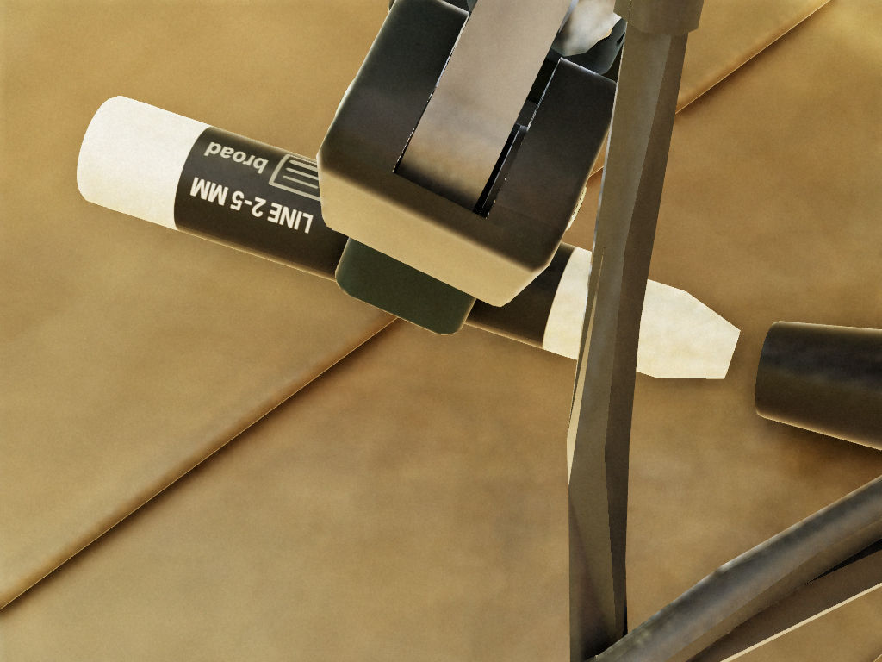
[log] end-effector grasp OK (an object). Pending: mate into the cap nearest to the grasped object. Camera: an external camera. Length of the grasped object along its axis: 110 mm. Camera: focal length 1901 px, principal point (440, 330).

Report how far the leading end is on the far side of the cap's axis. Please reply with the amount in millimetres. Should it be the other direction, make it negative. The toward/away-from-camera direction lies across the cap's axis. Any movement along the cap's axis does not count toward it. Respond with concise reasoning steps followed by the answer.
Leading end at (732, 354), cap at (769, 368)
Gap along the axis ≈ 5.8 mm
Pushed straight in, it lands at (768, 361)
Its miss has a component of 2.1 px nearer to the camera
Scale that way ≈ 1.25 px/mm
Offset = 2.1 / 1.25 = 1.7 mm
Answer: -1.7

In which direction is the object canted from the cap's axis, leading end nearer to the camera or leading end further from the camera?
further

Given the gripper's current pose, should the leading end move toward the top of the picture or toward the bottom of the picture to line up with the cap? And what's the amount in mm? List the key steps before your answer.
Leading end at (732, 354), cap at (769, 368)
Gap along the axis ≈ 5.8 mm
Pushed straight in, it lands at (768, 361)
Its miss has a component of 7.4 px toward the top of the picture
Scale that way ≈ 6.38 px/mm
Offset = 7.4 / 6.38 = 1.2 mm
Answer: down, 1.2 mm

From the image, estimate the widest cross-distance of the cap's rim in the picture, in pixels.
93 px

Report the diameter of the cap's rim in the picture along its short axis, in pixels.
18 px

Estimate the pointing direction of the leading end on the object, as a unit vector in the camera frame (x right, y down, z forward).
[0.94, 0.31, -0.17]

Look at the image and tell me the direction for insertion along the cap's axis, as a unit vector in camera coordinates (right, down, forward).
[0.92, 0.17, -0.36]

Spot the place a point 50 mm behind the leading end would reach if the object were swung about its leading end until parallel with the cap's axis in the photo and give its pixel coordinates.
(440, 302)
